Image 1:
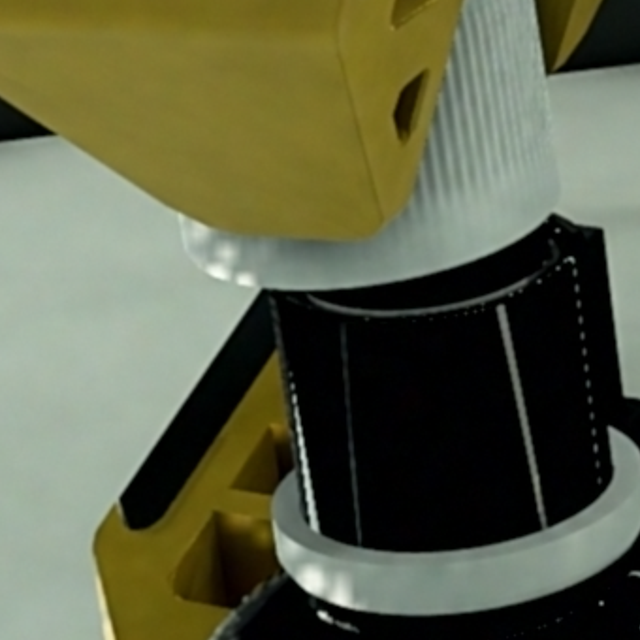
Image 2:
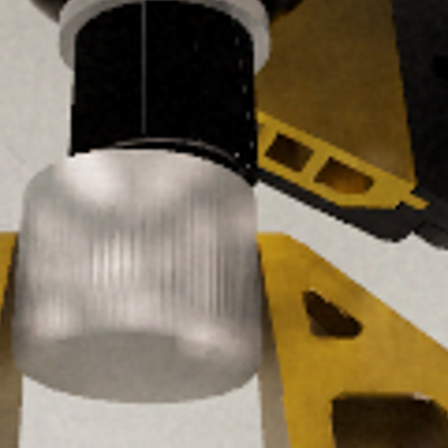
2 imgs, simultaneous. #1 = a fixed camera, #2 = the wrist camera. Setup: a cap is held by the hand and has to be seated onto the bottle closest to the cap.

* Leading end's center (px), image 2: [139, 202]
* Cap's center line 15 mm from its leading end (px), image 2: [136, 329]
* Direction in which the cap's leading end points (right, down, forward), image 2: [0.04, -0.80, 0.60]
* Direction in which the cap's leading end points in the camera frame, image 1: [0.17, 0.91, 0.38]

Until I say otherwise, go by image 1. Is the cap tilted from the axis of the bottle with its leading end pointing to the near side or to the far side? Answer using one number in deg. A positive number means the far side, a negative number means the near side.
0
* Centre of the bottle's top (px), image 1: [425, 261]
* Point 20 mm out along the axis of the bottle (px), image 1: [390, 1]
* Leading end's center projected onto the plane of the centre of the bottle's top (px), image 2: [139, 166]

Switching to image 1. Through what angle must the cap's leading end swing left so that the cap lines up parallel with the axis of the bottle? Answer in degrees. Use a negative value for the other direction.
+1
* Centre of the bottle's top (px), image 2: [162, 175]
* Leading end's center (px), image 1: [372, 216]

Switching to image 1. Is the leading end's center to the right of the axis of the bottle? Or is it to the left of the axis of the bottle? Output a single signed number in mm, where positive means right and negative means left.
-3

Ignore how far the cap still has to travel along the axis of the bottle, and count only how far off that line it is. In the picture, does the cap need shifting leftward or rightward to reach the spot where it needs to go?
It needs shifting rightward.
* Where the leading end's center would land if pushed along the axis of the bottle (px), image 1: [380, 274]

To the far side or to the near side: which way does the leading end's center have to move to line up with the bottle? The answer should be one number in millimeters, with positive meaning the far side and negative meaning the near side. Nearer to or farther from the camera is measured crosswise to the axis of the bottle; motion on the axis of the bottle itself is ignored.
+1
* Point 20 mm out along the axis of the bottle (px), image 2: [161, 342]

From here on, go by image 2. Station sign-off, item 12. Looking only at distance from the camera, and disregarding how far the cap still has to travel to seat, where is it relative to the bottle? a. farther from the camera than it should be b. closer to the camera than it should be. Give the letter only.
b

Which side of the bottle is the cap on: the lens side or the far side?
the lens side
